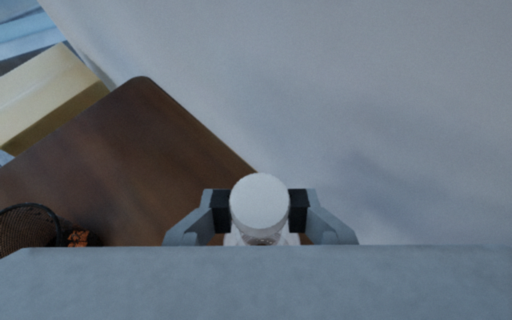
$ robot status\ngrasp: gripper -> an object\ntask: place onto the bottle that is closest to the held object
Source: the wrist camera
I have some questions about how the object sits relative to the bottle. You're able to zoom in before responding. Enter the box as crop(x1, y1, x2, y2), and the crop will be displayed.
crop(190, 150, 320, 280)
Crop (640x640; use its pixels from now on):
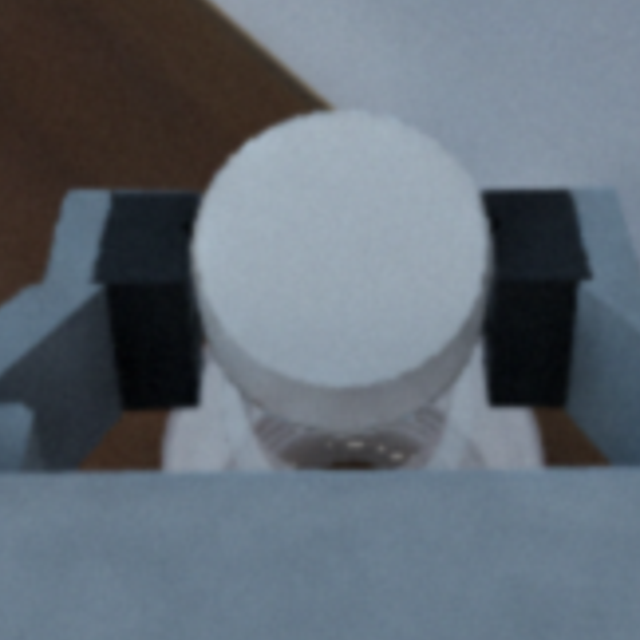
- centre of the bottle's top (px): (347, 395)
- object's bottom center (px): (342, 297)
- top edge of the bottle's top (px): (346, 271)
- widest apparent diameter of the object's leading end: 280 px
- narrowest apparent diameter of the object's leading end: 269 px
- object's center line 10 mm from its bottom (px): (342, 268)
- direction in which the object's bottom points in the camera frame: [0.01, 0.46, 0.89]
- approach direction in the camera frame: [0.03, 0.45, 0.89]

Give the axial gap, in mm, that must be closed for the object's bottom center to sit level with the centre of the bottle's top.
Hard to tell from nearly end-on: about 19 to 38 mm. A look from the side would help.
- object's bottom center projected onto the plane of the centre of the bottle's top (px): (346, 361)

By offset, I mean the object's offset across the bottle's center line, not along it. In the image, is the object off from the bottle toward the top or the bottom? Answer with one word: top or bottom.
top

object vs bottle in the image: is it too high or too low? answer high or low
high

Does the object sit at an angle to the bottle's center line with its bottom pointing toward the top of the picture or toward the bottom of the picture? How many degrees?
1° down

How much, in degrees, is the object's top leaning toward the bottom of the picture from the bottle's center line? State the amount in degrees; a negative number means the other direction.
-1
